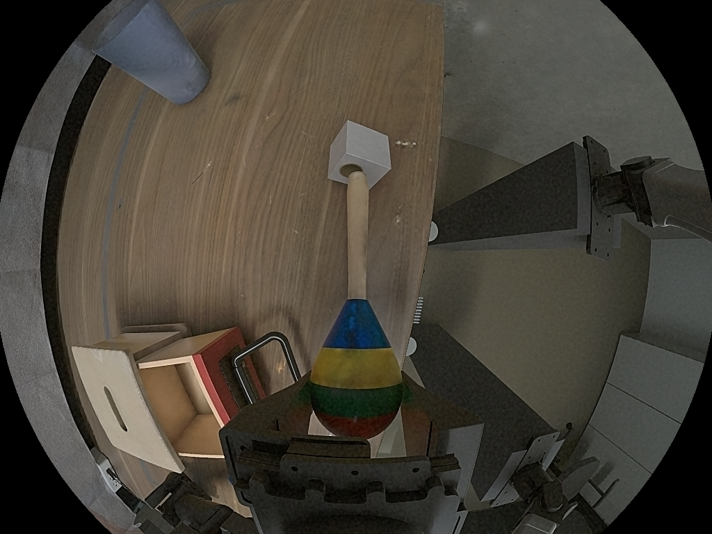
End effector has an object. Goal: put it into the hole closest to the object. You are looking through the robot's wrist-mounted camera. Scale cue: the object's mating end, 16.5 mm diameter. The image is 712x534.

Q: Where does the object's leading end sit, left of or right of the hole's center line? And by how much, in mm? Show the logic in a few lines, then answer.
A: Leading end at (358, 175), hole at (351, 171)
Gap along the axis ≈ 7.2 mm
Pushed straight in, it lands at (358, 168)
Its miss has a component of 7.0 px right
Scale that way ≈ 1.22 px/mm
Offset = 7.0 / 1.22 = 5.7 mm
=> Right, 5.7 mm
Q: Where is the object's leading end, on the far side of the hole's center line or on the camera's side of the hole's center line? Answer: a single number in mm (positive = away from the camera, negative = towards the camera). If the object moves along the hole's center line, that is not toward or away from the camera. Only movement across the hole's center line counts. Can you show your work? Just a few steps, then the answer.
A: Leading end at (358, 175), hole at (351, 171)
Gap along the axis ≈ 7.2 mm
Pushed straight in, it lands at (358, 168)
Its miss has a component of 2.7 px towards the camera
Scale that way ≈ 0.75 px/mm
Offset = 2.7 / 0.75 = 3.6 mm
=> -3.6
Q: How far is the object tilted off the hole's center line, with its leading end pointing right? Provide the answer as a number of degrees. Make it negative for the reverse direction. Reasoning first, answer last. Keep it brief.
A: Leading end at (358, 175)
50 mm back along its center line: (357, 231)
If it were straight, that would be at (358, 230)
The difference has a component of 0.4 px left
At about 1.41 px/mm, that's 0.4 / 1.41 = 0.3 mm
Its back end leans asin(0.3 / 50) = 0° that way
=> 0
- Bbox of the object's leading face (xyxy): [349, 169, 366, 180]
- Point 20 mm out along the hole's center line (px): (350, 190)
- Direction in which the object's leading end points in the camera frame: [0.01, -0.96, 0.28]
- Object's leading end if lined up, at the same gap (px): (351, 177)
